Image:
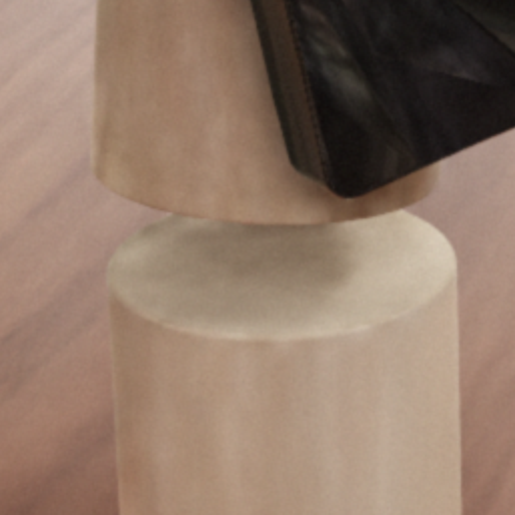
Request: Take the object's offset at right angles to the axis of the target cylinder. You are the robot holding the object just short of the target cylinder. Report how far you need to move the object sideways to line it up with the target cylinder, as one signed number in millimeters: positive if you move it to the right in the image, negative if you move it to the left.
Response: +1.1 mm

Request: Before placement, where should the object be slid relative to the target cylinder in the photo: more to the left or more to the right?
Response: It should be slid more to the right.

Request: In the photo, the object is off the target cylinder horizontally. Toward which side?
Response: The left side

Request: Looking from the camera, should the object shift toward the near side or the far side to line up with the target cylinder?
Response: Far side

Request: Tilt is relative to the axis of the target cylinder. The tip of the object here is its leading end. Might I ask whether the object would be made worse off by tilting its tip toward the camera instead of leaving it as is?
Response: Yes

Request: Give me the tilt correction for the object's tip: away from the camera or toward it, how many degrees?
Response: Away from the camera, 5.1°

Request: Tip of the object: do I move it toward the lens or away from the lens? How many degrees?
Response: Away from the lens, 5.1°

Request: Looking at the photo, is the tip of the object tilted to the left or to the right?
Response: To the left.

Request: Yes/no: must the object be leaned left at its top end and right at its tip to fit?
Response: yes

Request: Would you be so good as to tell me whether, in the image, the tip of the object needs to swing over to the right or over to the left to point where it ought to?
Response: It needs to swing 4.1° over to the right.
